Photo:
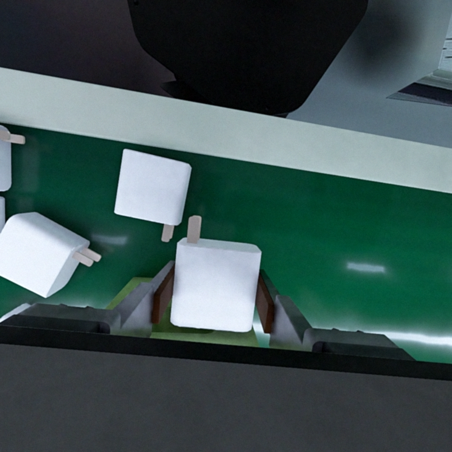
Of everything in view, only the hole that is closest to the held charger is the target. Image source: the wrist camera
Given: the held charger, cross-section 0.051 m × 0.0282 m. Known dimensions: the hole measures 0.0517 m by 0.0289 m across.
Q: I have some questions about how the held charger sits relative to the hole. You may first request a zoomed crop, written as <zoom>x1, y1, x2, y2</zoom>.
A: <zoom>70, 160, 320, 410</zoom>
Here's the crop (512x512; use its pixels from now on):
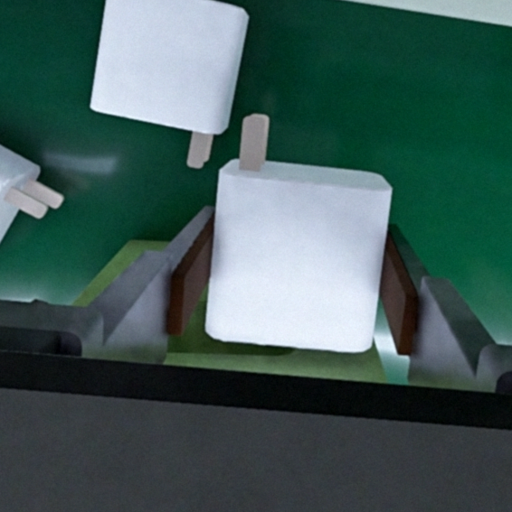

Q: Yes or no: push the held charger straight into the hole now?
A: No. Tilt the held charger's rear end 3° towards the camera, pivoting on its leading end. Twist it 3° counterclockwise, as seen from its rear end. Move the held charger 22.7 mm left and 3.1 mm away from the camera. Then slide it straight in.

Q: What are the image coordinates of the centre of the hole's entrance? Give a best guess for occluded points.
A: [219, 325]

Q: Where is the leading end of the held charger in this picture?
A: [290, 323]

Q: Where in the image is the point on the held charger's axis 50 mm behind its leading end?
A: [306, 171]

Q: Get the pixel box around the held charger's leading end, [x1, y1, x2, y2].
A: [206, 297, 371, 354]

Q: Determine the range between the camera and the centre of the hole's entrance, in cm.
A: 15.8 cm

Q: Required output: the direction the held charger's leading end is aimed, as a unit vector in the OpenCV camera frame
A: [-0.11, 0.99, 0.09]

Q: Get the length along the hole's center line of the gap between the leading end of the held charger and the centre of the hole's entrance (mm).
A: 3.0 mm

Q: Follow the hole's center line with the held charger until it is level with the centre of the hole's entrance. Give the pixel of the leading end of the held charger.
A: [289, 331]

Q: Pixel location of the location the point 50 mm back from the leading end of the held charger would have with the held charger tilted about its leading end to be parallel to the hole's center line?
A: [302, 172]
